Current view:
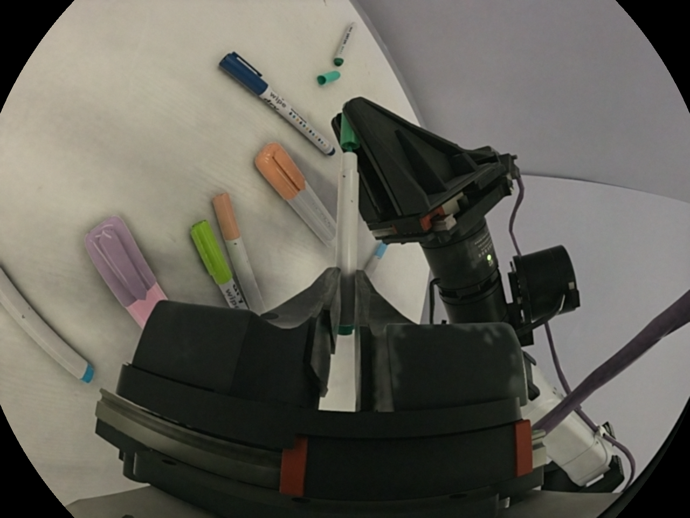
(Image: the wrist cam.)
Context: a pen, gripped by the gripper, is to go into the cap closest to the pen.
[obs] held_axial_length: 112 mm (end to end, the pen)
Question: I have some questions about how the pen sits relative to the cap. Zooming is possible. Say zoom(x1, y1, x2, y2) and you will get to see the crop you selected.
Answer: zoom(310, 100, 410, 200)
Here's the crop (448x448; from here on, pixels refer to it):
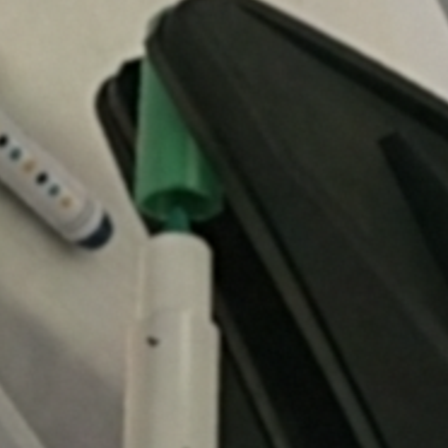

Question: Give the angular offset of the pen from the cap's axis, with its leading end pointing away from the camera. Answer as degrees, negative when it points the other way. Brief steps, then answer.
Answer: If it were straight, the pen would be seen about 65° from end-on
It's seen about 61° from end-on
Its back end leans 65 - 61 = 4° towards the camera, so its leading end points away from the camera
Answer: 4

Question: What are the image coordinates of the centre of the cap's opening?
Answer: (178, 204)

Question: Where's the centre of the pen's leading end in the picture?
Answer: (177, 208)

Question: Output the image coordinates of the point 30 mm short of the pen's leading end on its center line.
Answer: (171, 408)

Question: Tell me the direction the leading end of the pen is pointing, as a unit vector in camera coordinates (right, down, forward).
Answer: [0.03, -1.00, 0.06]

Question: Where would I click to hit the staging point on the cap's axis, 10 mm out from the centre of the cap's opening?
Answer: (175, 269)

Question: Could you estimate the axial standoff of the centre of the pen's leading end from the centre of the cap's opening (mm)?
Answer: 0.7 mm

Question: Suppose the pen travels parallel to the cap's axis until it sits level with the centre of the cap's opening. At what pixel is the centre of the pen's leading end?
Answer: (177, 204)

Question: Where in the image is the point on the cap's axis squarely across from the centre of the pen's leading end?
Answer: (178, 208)
